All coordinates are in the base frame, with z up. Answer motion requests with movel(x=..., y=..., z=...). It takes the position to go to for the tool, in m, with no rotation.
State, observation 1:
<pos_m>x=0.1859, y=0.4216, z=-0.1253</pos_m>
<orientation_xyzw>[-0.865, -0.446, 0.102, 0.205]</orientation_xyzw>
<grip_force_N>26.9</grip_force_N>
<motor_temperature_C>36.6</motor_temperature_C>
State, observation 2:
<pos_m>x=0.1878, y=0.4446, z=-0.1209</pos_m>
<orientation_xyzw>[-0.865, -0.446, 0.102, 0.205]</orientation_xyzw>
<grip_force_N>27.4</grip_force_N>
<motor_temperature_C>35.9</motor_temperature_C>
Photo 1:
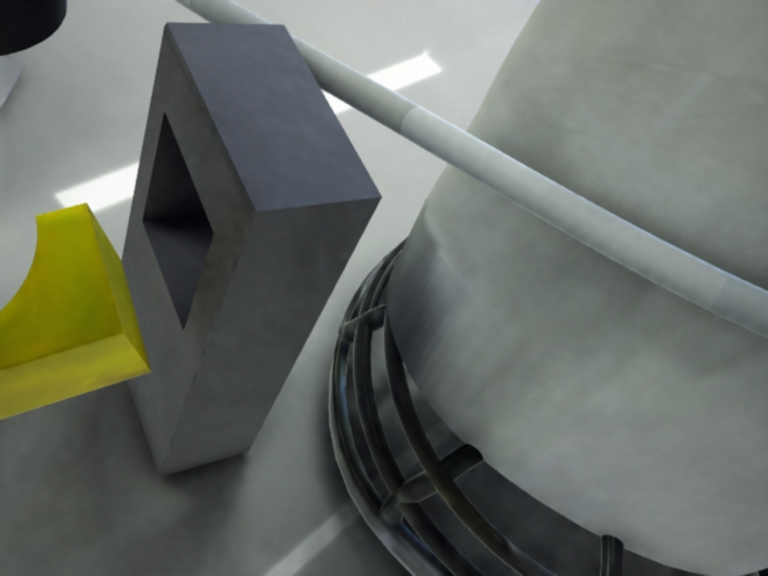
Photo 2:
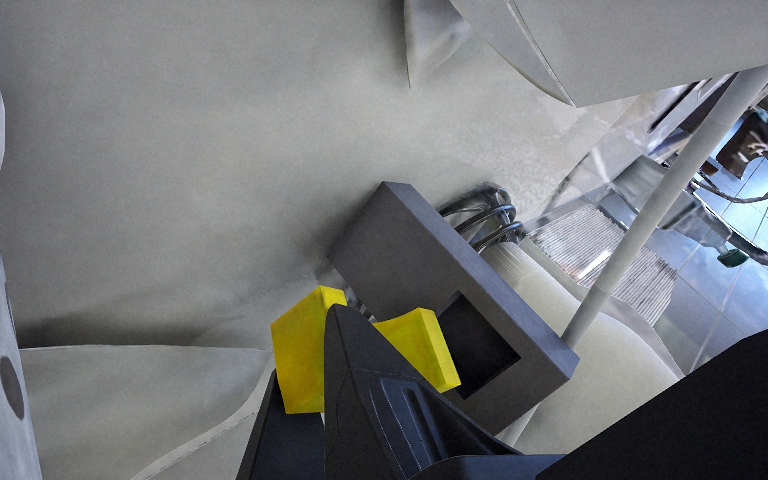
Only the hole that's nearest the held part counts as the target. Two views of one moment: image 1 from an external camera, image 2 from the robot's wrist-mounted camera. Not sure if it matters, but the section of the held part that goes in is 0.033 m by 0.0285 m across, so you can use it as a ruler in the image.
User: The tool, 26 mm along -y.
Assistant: movel(x=0.1878, y=0.4186, z=-0.1209)
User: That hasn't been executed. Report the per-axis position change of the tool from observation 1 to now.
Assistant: x=0.0019, y=0.0230, z=0.0044
